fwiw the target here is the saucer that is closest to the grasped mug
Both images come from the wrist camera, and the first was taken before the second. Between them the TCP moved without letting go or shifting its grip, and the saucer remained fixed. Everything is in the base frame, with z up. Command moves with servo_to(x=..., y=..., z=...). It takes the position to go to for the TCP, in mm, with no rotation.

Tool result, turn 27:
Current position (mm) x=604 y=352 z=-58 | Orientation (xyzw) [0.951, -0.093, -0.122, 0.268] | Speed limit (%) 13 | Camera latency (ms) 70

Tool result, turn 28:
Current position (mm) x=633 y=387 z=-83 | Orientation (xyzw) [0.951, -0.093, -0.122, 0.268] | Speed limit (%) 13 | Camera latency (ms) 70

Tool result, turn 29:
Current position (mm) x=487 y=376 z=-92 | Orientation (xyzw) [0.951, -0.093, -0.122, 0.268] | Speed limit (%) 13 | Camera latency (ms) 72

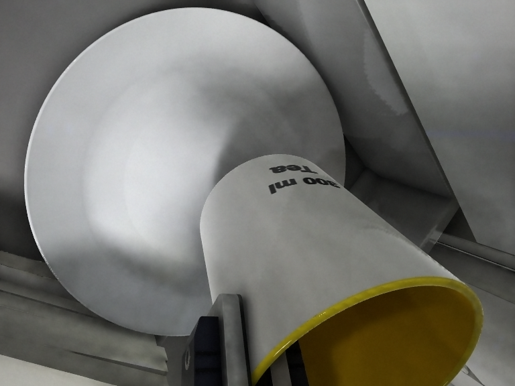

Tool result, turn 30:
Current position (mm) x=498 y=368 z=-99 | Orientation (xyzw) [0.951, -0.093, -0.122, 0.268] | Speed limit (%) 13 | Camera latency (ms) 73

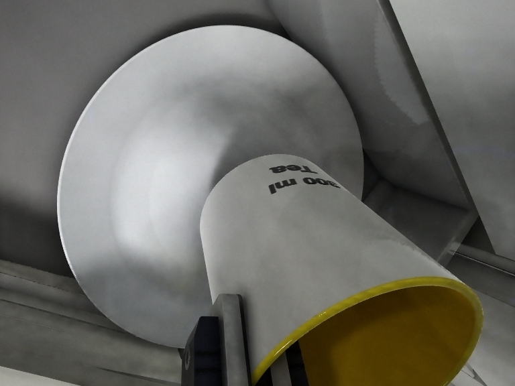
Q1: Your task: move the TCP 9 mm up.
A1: servo_to(x=498, y=368, z=-90)
